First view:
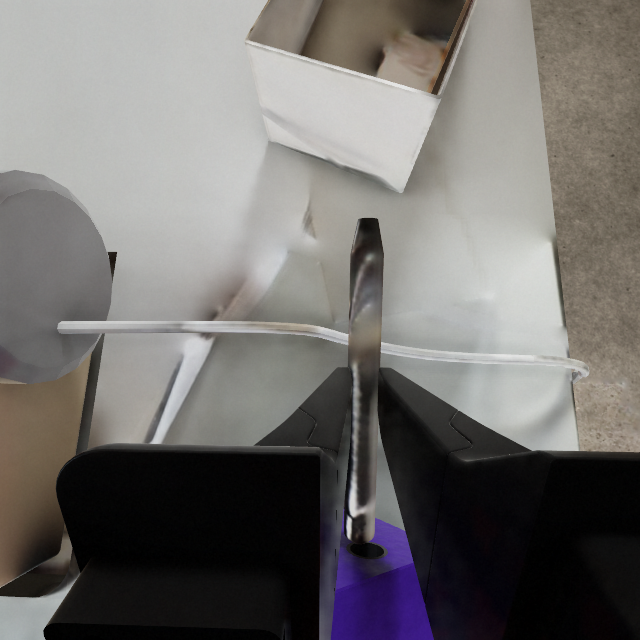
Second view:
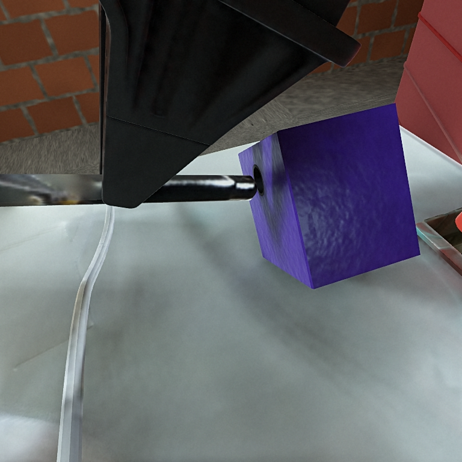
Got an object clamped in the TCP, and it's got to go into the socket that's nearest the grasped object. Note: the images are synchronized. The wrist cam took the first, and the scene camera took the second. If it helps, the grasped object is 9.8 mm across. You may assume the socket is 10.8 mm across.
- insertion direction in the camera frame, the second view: [0.95, -0.27, 0.16]
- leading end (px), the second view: (253, 187)
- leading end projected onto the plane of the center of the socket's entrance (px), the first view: (358, 547)
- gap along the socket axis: 3.0 mm
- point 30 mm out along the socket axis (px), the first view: (368, 450)
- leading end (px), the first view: (358, 537)
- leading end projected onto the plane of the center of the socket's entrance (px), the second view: (260, 186)
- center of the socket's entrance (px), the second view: (258, 180)
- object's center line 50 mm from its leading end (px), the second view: (122, 189)
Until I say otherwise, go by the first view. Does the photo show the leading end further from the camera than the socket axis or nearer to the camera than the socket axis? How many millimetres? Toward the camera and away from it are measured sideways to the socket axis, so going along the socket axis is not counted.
further, 0.8 mm
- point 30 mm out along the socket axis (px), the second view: (185, 199)
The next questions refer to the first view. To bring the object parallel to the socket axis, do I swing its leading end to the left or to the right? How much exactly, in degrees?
right, 0.6°
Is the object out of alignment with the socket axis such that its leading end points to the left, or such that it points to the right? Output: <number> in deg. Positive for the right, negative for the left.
-0.6
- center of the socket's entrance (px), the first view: (366, 549)
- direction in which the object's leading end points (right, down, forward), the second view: [0.93, -0.06, 0.37]
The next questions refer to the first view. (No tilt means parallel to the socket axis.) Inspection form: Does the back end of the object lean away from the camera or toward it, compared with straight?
The back end leans 17.4° toward the camera.
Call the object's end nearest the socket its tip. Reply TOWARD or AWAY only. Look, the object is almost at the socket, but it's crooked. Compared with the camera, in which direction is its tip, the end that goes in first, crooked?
AWAY
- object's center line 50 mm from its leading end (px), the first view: (363, 387)
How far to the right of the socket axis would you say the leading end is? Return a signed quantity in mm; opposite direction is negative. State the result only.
-2.6
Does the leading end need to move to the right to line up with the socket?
yes
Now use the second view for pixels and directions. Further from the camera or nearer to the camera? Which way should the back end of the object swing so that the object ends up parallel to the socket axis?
further
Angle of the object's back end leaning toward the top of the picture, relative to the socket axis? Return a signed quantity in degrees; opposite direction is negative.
+12.7
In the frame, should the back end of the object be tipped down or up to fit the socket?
down
